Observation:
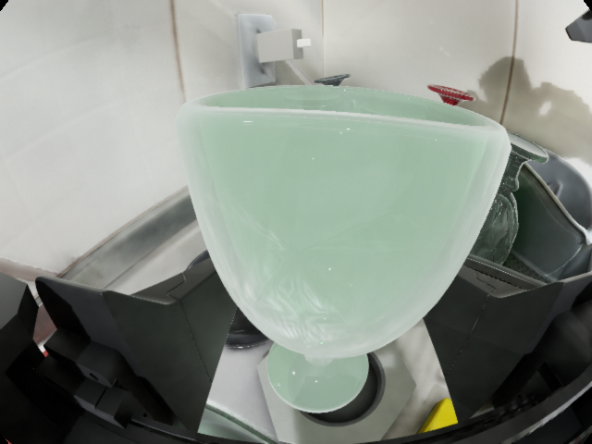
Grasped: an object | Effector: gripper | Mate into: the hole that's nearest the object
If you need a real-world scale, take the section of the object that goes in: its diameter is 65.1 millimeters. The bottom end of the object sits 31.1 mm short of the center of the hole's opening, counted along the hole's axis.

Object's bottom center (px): (317, 366)
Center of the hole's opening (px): (337, 380)
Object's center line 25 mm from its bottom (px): (320, 349)
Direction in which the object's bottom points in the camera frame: [0.01, 0.83, 0.56]
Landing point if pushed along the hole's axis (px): (316, 378)
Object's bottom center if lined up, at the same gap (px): (342, 368)
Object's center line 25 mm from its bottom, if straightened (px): (319, 353)
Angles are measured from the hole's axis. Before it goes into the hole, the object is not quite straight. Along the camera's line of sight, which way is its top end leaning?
Away from the camera
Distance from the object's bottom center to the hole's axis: 16.2 mm
